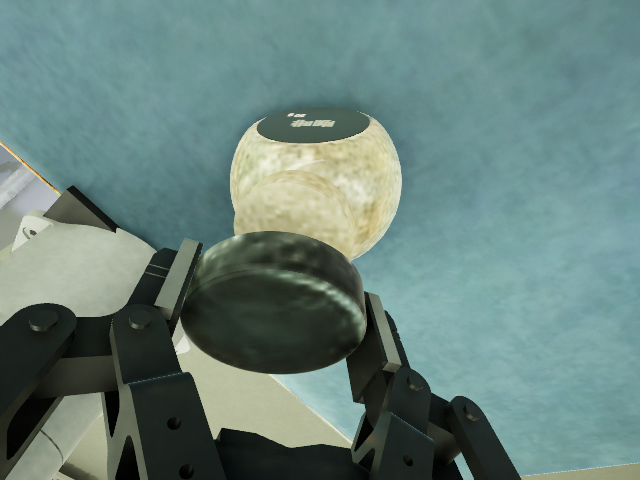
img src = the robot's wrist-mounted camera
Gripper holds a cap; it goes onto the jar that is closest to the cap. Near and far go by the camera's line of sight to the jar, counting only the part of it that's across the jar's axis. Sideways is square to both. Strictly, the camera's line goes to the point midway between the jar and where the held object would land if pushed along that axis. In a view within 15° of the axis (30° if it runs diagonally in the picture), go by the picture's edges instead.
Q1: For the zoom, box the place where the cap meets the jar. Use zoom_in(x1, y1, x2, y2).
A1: zoom_in(140, 100, 460, 420)
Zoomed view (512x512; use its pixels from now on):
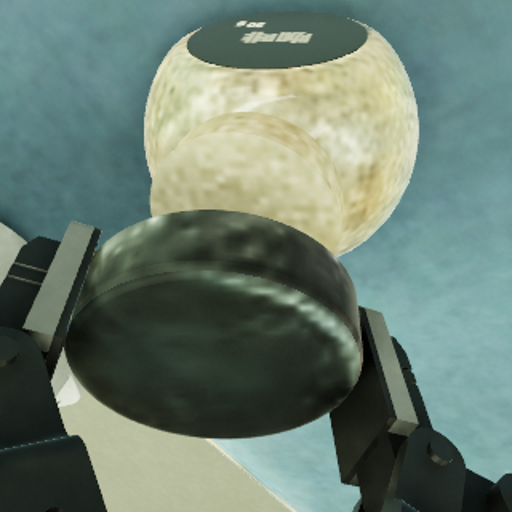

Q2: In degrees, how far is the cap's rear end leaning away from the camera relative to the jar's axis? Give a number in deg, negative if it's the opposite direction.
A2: 4

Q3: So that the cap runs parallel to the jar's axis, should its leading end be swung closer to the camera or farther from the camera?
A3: Farther

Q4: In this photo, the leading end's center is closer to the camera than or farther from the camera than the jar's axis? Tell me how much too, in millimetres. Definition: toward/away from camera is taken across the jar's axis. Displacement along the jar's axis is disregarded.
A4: 3.2 mm farther
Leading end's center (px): (221, 310)
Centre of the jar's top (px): (243, 221)
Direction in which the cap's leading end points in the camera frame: [0.00, -0.68, 0.73]
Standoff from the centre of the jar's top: 31.2 mm
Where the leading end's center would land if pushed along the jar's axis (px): (252, 235)
